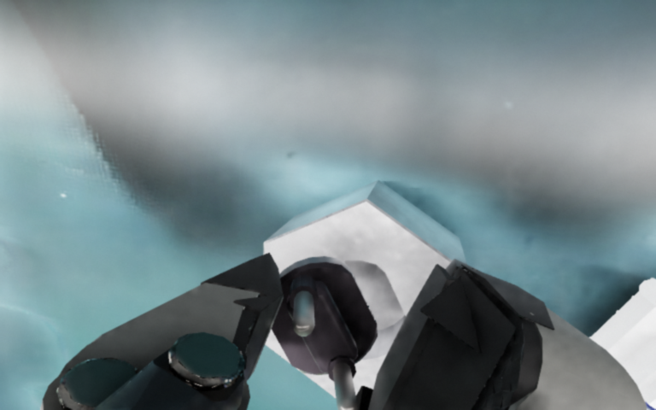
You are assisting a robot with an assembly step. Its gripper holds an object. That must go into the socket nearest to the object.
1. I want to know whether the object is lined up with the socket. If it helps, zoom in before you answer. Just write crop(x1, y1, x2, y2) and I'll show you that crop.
crop(240, 130, 520, 410)
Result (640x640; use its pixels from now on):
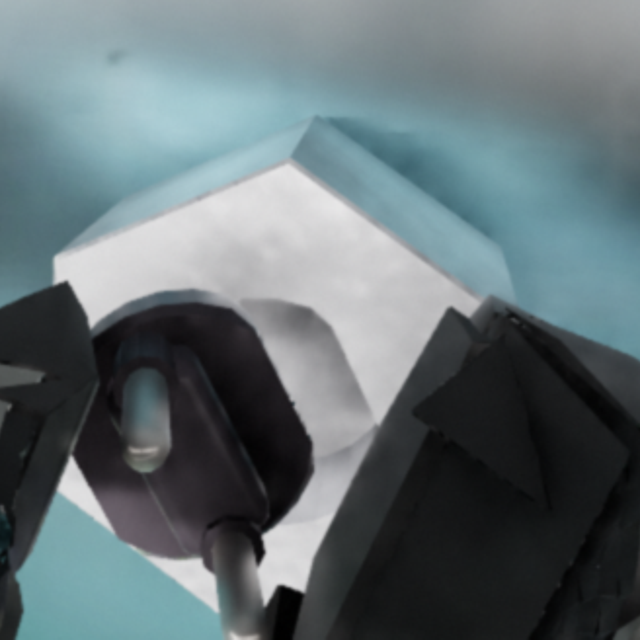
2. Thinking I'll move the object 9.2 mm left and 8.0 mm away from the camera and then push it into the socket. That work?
No. That move goes the wrong way. Swing the object's tail end 14° left and 11° away from the camera, pivoting on its leading end. Move the object 9.2 mm right and 8.0 mm away from the camera. Then slide it straight in.
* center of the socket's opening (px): (264, 414)
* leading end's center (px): (184, 410)
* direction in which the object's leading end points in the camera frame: [-0.06, -0.15, 0.99]
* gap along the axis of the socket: 20.0 mm
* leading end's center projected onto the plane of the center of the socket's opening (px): (221, 338)
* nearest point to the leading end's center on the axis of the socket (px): (235, 500)
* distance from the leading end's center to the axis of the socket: 12.1 mm
